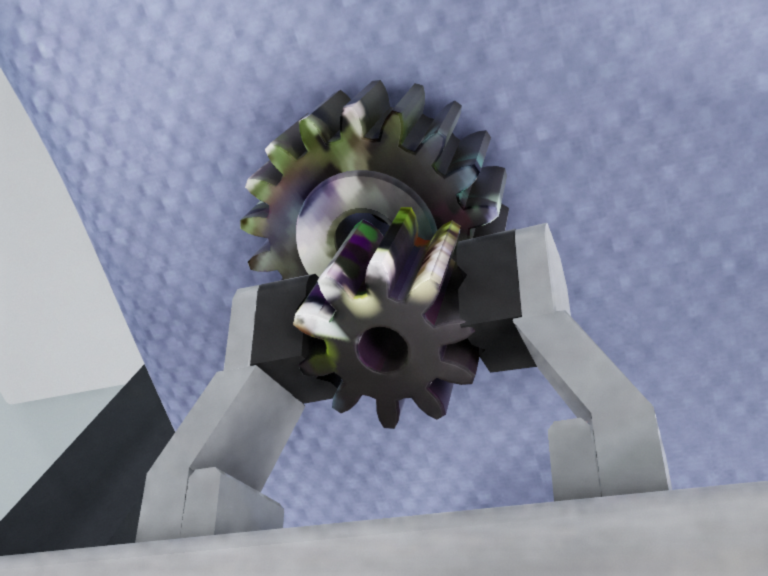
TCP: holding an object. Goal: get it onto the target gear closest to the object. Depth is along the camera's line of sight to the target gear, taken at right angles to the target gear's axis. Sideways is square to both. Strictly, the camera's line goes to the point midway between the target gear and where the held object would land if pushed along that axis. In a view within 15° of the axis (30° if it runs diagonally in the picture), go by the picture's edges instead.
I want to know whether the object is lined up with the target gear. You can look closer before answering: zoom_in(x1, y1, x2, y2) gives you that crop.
zoom_in(150, 0, 540, 390)
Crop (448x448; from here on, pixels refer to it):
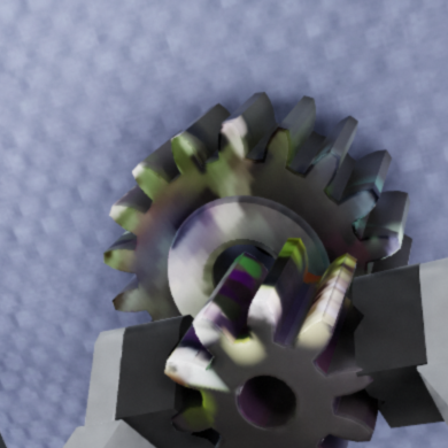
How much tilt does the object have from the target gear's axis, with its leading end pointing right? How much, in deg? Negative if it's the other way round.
0.6
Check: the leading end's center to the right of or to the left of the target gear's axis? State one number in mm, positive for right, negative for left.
11.0
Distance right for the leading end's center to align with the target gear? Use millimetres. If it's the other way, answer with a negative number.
-11.0
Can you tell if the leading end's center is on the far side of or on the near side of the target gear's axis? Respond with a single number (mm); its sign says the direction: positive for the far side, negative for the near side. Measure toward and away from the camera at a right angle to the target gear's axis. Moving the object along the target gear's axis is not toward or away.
1.7
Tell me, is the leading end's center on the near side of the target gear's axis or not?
no
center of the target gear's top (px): (246, 280)
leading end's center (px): (300, 325)
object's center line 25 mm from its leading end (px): (266, 402)
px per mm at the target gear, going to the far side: 5.5
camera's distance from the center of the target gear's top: 14.7 cm
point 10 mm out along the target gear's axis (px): (231, 305)
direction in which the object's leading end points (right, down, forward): [0.21, -0.42, 0.88]
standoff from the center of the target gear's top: 2.5 mm
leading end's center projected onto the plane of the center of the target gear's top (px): (302, 319)
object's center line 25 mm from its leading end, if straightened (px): (268, 403)
